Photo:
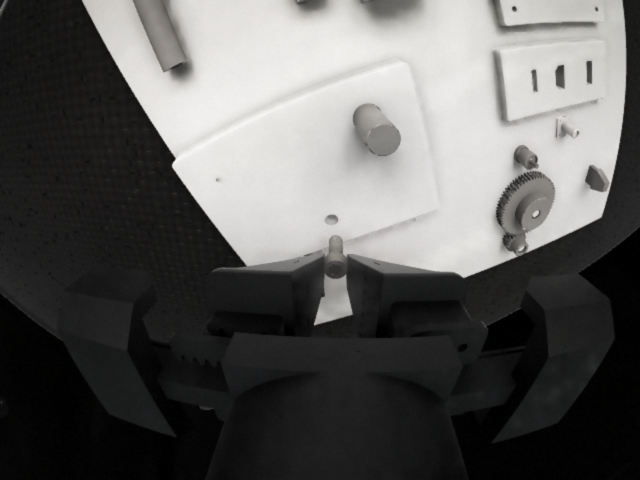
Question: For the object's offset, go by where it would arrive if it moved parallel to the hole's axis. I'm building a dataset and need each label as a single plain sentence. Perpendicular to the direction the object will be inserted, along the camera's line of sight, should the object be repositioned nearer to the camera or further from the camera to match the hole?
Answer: It should be repositioned further from the camera.
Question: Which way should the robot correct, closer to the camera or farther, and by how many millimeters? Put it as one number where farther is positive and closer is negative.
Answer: +1.8 mm
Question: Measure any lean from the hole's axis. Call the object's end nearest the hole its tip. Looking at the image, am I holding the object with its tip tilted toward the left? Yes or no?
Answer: No
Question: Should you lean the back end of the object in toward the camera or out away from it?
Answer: away
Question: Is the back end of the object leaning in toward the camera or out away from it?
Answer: toward
